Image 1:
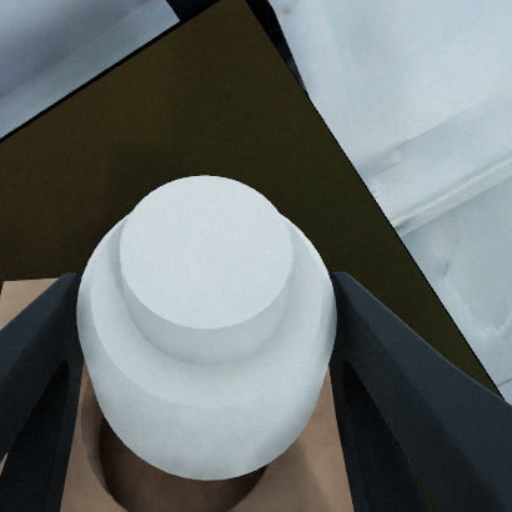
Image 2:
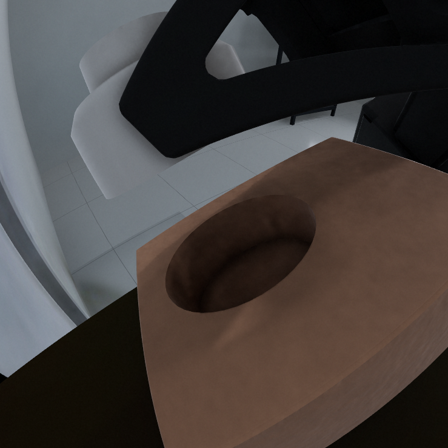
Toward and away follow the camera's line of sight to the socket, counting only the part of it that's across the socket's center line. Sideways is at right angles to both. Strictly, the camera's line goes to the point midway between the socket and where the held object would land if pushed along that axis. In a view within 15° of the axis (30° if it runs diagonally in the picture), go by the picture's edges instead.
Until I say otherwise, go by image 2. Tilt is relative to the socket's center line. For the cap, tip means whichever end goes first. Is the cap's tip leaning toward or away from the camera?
It's leaning toward the camera.
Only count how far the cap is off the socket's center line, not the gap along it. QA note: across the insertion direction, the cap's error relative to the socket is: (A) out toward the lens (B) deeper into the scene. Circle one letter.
B
